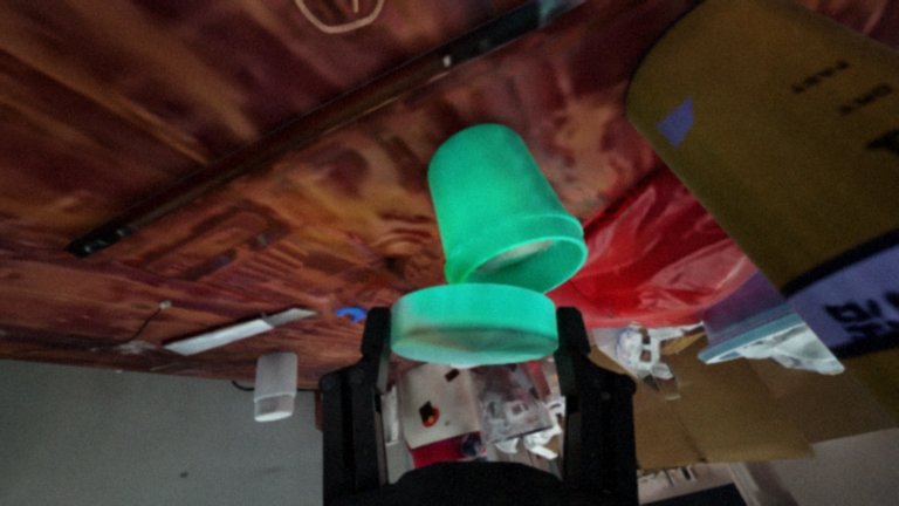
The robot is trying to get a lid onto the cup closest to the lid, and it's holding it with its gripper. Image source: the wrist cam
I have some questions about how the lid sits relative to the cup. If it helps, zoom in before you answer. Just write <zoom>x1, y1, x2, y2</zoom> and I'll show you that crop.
<zoom>270, 70, 660, 460</zoom>
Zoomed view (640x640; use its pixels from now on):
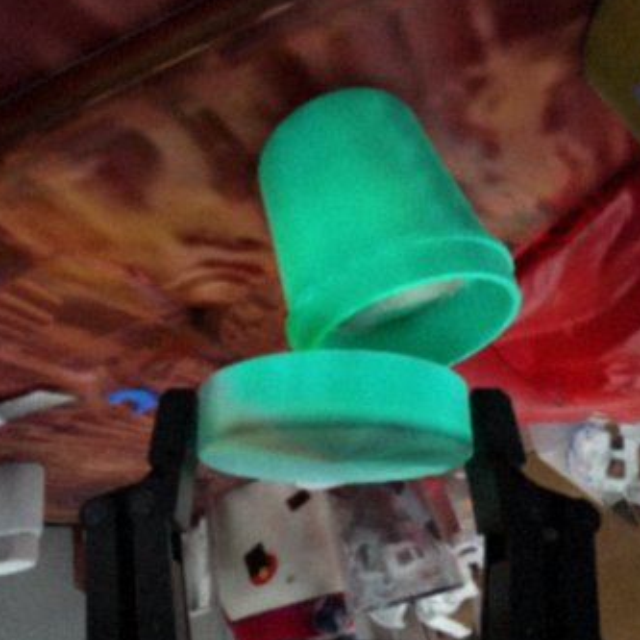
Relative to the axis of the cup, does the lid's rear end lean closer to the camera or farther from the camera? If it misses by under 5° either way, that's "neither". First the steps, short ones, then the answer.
Leading end at (331, 399)
10 mm back along its center line: (332, 439)
If it were straight, that would be at (342, 437)
The difference has a component of 0.2 px farther from the camera
At about 1.27 px/mm, that's 0.2 / 1.27 = 0.2 mm
Its rear end leans asin(0.2 / 10) = 1° that way, so its leading end points closer to the camera
Answer: neither
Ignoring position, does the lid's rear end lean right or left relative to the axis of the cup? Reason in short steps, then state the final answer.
Leading end at (331, 399)
10 mm back along its center line: (332, 439)
If it were straight, that would be at (342, 437)
The difference has a component of 10.1 px left
At about 4.08 px/mm, that's 10.1 / 4.08 = 2.5 mm
Its rear end leans asin(2.5 / 10) = 14° that way, so its leading end points right
Answer: Left
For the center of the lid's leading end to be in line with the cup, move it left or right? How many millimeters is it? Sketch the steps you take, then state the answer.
Leading end at (331, 399), cup at (411, 340)
Gap along the axis ≈ 10.5 mm
Pushed straight on, it lands at (320, 363)
Its miss has a component of 93.1 px left
Scale that way ≈ 3.79 px/mm
Offset = 93.1 / 3.79 = 24.6 mm
Answer: 24.6 mm right
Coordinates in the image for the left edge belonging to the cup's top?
(305, 375)
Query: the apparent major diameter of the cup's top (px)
228
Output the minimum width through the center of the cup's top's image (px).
94
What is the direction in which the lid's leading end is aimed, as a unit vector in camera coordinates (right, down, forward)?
[0.01, -0.88, 0.47]
